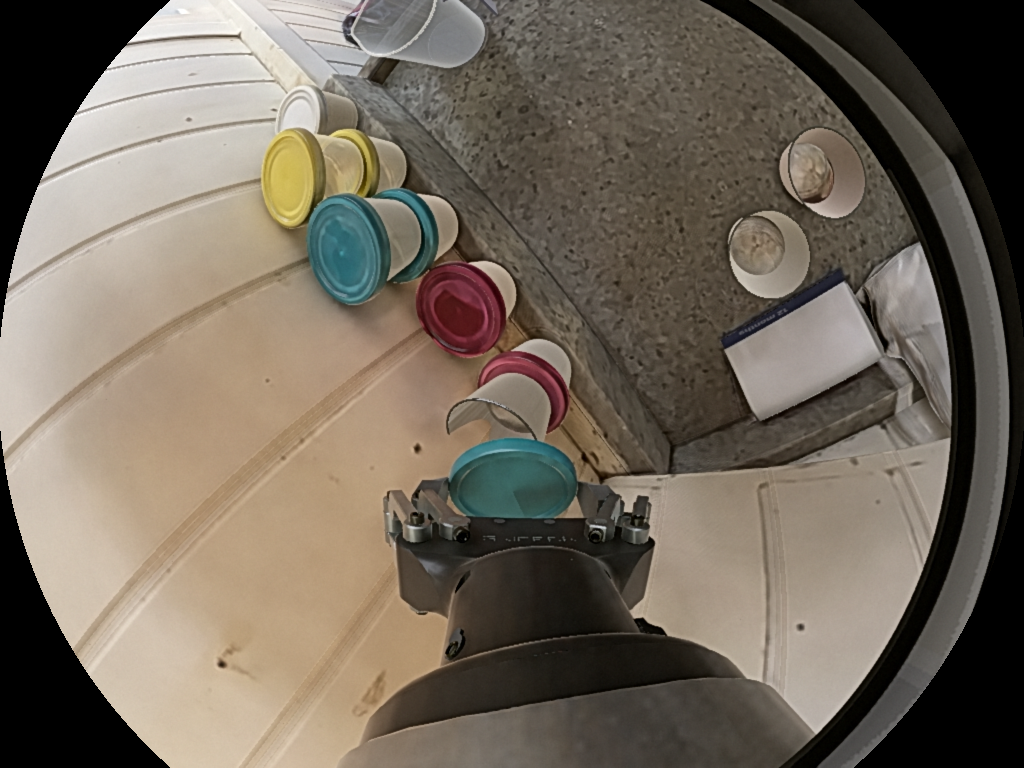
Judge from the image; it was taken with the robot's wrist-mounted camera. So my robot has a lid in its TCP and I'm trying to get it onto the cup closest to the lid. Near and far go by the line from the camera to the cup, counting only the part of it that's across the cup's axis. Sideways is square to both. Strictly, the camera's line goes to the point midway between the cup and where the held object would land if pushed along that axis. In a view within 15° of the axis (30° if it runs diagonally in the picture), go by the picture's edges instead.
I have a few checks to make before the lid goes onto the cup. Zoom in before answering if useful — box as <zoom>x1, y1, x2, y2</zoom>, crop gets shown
<zoom>410, 290, 700, 580</zoom>
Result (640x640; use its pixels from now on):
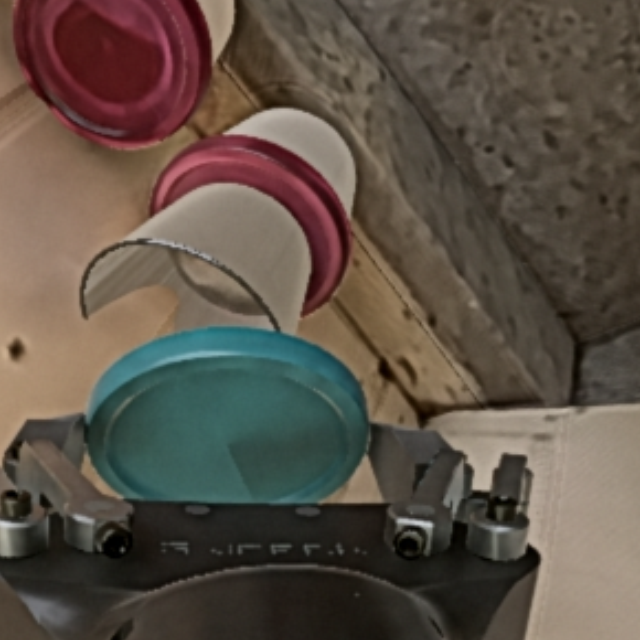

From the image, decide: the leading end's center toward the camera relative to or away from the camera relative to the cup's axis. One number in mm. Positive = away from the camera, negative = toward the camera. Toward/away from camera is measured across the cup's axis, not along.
-16

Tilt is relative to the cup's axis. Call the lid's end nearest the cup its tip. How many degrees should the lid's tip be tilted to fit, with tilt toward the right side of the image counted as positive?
22.6°

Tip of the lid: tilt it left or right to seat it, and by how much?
Right by 22.6°

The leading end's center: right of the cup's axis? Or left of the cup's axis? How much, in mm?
right, 27 mm

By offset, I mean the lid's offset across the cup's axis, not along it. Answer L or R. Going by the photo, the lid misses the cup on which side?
R

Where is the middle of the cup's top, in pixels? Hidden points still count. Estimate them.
(178, 337)

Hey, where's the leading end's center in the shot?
(226, 427)

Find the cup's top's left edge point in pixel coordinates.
(81, 276)

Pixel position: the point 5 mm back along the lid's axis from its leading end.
(227, 441)

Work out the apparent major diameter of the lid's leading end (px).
283 px

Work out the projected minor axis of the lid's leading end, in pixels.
177 px

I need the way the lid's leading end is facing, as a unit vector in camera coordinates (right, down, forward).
[-0.02, -0.57, 0.82]

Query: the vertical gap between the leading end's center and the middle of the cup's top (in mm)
32 mm

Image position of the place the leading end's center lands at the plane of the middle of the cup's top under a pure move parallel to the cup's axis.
(267, 355)

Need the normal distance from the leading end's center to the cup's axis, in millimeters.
31 mm
